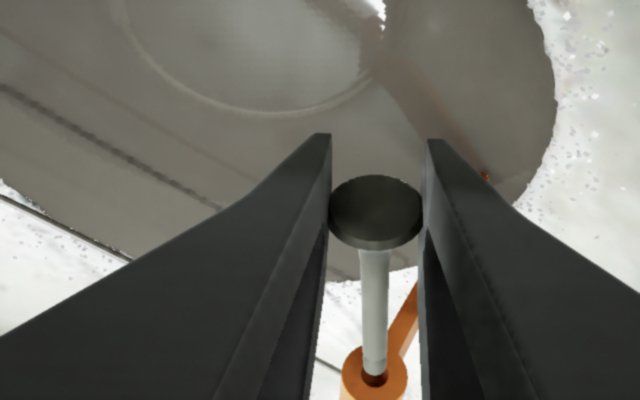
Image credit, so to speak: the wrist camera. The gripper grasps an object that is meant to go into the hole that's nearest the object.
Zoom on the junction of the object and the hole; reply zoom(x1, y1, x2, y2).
zoom(280, 240, 440, 400)
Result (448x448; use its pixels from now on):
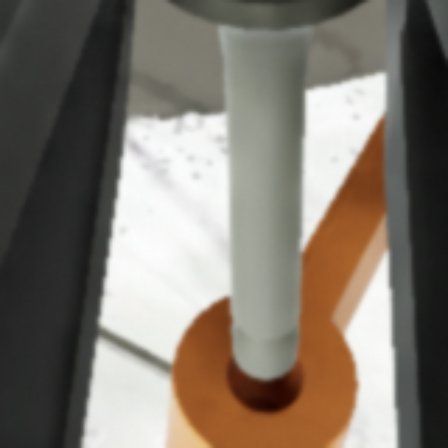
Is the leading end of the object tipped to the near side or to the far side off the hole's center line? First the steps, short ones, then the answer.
If it were straight, the object would be seen about 23° from end-on
It's seen about 29° from end-on
Its tail end leans 29 - 23 = 6° to the far side, so its leading end points to the near side
Answer: Near side
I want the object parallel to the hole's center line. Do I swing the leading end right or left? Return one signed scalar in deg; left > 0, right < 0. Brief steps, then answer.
Leading end at (265, 350)
30 mm back along its center line: (265, 115)
If it were straight, that would be at (301, 160)
The difference has a component of 43.7 px left
At about 16.07 px/mm, that's 43.7 / 16.07 = 2.7 mm
Its tail end leans asin(2.7 / 30) = 5° that way, so its leading end points right
Answer: +5
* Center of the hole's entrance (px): (265, 375)
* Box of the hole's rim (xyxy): [226, 339, 304, 412]
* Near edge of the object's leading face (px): (259, 379)
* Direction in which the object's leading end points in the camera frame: [0.06, 0.67, 0.74]
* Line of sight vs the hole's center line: 22°
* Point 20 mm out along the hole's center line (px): (286, 264)
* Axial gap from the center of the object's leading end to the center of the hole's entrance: 6.0 mm
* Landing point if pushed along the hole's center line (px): (259, 381)
